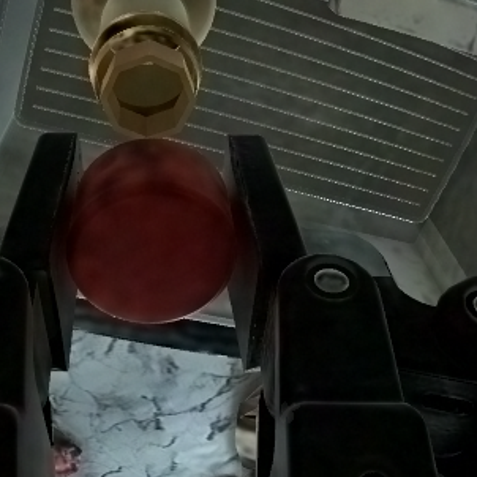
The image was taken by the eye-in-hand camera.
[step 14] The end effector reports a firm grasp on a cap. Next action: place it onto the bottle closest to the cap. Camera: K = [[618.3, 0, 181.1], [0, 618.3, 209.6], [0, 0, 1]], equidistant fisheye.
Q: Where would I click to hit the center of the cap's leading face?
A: (151, 208)
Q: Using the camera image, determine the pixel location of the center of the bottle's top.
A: (147, 100)
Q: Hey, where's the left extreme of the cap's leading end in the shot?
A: (73, 210)
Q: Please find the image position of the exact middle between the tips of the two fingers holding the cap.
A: (151, 179)
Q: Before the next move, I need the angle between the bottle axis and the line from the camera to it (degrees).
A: 22.8°
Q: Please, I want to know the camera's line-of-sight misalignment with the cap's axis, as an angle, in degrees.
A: 32.6°
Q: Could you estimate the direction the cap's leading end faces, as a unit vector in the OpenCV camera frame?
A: [-0.06, -0.54, 0.84]
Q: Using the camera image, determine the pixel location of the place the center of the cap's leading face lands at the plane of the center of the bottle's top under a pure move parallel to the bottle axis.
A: (149, 116)
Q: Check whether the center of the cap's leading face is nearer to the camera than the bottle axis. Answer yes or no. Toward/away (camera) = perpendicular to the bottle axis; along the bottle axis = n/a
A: no
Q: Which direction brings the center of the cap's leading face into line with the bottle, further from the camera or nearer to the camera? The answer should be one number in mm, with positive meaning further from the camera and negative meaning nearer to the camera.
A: -3.7
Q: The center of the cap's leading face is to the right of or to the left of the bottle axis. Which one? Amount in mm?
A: right, 0.2 mm
